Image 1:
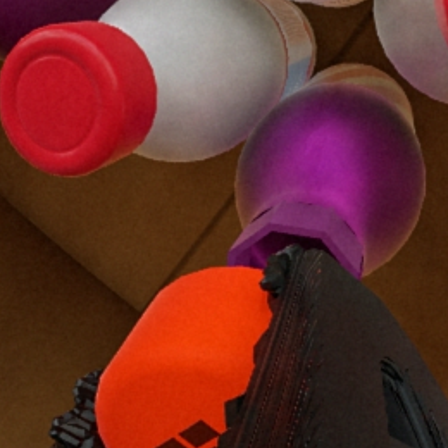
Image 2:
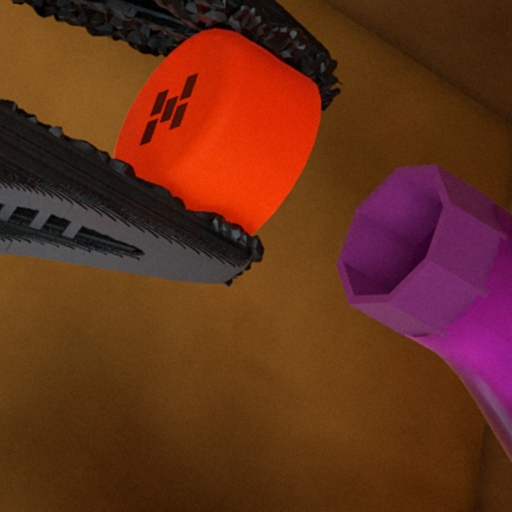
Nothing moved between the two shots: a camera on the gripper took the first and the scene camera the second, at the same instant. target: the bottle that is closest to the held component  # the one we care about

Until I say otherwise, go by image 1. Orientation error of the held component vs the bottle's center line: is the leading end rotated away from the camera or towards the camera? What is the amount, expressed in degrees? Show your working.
Leading end at (250, 367)
10 mm back along its center line: (228, 421)
If it were straight, that would be at (227, 416)
The difference has a component of 5.1 px away from the camera
At about 6.21 px/mm, that's 5.1 / 6.21 = 0.8 mm
Its tail end leans asin(0.8 / 10) = 5° that way, so its leading end points towards the camera
=> Towards, 5 deg

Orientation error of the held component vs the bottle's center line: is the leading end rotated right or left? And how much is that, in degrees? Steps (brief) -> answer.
Leading end at (250, 367)
10 mm back along its center line: (228, 421)
If it were straight, that would be at (227, 416)
The difference has a component of 2.8 px right
At about 8.84 px/mm, that's 2.8 / 8.84 = 0.3 mm
Its tail end leans asin(0.3 / 10) = 2° that way, so its leading end points left
=> Left, 2 deg

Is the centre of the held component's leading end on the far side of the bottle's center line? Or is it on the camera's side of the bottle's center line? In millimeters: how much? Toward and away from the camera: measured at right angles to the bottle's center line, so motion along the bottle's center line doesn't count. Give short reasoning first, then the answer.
Image 1: leading end at (250, 367), bottle at (289, 287)
Image 2: leading end at (253, 162), bottle at (392, 234)
Let g be the gap along the axis, d the offset away from image 1's camera, and s the offset to the right in image 1
s ≈ -0.7 mm
In image 1 it looks 11.5 mm out along the axis: 0.49 g + 0.87 d + 0.01 s = 11.5
In image 2 it looks 23.0 mm out along the axis: 0.84 g + 0.43 d + 0.34 s = 23.0
Solving: g = 29.4 mm, d = -3.3 mm
=> Camera's side, 3.3 mm
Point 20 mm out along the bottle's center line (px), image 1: (263, 349)
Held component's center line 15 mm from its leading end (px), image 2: (174, 113)
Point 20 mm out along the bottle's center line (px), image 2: (296, 176)
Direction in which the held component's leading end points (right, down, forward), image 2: [0.74, 0.48, 0.48]
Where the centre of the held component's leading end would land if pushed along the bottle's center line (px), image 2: (396, 248)
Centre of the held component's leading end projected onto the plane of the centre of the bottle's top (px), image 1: (292, 271)
